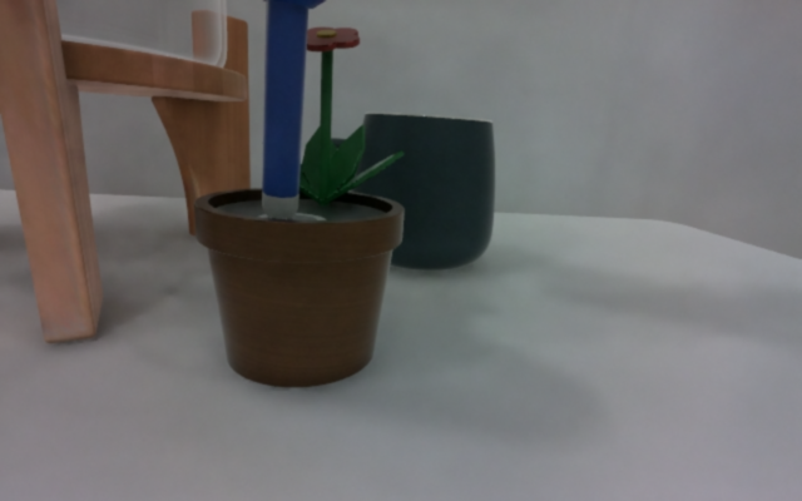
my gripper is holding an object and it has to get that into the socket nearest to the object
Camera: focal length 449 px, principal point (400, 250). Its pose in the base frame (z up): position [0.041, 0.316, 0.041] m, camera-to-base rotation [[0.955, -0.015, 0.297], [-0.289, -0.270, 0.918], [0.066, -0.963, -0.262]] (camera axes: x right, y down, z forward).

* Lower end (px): (280, 214)
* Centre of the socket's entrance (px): (291, 219)
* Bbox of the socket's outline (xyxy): [266, 215, 315, 224]
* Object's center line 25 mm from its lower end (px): (282, 132)
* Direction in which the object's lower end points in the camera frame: [-0.13, 0.92, 0.37]
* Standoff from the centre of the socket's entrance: 1.6 mm
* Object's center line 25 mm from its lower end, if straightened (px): (279, 131)
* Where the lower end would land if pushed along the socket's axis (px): (280, 219)

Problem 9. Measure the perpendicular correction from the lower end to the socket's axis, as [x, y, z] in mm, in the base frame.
[3.3, 0.1, 0.0]

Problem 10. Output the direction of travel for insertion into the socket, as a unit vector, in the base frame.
[0.00, 0.00, -1.00]

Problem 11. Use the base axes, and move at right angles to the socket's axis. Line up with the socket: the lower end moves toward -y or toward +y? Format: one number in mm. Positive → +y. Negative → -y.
0.1

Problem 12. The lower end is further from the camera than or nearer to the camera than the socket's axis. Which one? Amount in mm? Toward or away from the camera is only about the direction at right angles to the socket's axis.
0.3 mm nearer

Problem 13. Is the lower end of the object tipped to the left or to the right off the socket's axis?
Left

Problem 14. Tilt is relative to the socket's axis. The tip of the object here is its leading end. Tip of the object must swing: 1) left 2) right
2

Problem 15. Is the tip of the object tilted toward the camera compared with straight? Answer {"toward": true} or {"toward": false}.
{"toward": false}

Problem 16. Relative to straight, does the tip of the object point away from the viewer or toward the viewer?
away

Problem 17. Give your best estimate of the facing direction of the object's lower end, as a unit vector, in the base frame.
[-0.03, 0.13, -0.99]

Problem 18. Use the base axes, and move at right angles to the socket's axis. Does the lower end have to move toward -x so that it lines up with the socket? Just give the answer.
No
